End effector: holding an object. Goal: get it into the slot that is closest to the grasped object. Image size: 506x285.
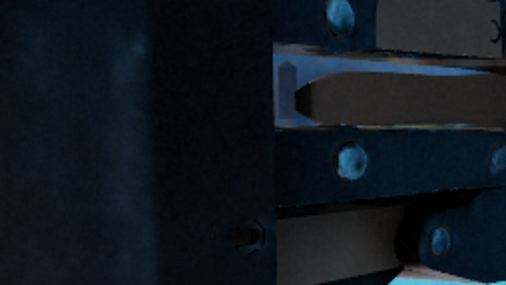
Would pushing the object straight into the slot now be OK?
No. Swing the object's tail end 4° farther from the camera, pivoting on its leading end. Move the object 1.7 mm up in the image and 1.7 mm closer to the camera. Then guide it straight in.
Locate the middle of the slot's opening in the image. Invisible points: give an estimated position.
[287, 93]
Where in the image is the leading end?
[300, 101]
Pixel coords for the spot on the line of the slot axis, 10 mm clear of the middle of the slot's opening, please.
[327, 93]
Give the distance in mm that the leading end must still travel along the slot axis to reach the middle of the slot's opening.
1.1 mm
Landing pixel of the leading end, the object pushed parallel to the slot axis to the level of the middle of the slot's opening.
[296, 101]
